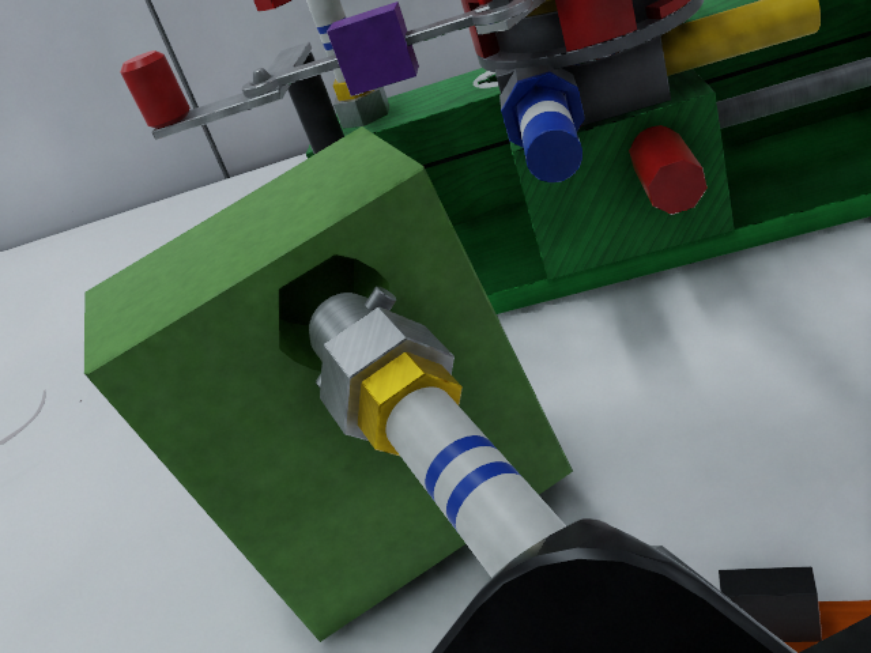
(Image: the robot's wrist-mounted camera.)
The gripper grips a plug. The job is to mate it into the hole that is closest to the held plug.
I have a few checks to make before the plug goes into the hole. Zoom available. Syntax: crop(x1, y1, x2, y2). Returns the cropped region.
crop(150, 90, 620, 560)
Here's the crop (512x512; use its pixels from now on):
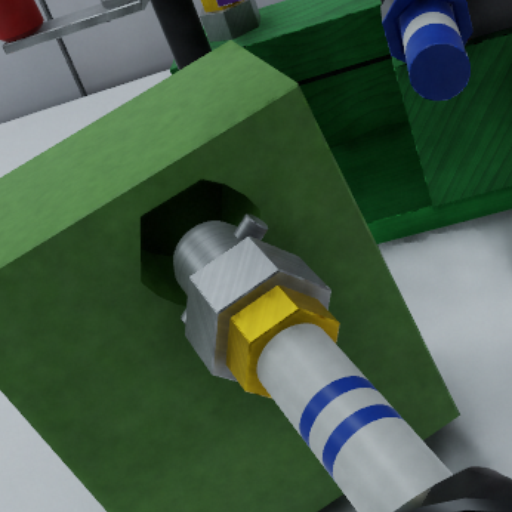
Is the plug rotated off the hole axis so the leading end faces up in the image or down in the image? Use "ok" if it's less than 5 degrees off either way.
up
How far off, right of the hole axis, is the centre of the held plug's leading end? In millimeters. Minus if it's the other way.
0
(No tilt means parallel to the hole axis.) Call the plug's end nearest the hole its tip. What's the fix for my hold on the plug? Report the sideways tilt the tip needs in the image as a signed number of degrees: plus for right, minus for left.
8°
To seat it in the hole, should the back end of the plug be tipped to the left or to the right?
left
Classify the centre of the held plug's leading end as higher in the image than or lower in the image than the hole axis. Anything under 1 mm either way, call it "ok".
ok
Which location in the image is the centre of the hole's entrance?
(201, 245)
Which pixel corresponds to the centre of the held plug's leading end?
(206, 252)
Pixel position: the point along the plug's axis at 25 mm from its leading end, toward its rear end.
(264, 322)
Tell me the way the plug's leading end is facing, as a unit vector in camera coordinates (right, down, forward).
[-0.49, -0.50, 0.72]
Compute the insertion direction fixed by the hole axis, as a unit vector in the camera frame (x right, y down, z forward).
[-0.36, -0.39, 0.85]
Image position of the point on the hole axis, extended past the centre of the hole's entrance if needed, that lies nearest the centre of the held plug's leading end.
(205, 252)
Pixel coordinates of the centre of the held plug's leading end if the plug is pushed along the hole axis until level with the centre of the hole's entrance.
(202, 246)
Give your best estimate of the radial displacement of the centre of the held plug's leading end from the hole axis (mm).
0
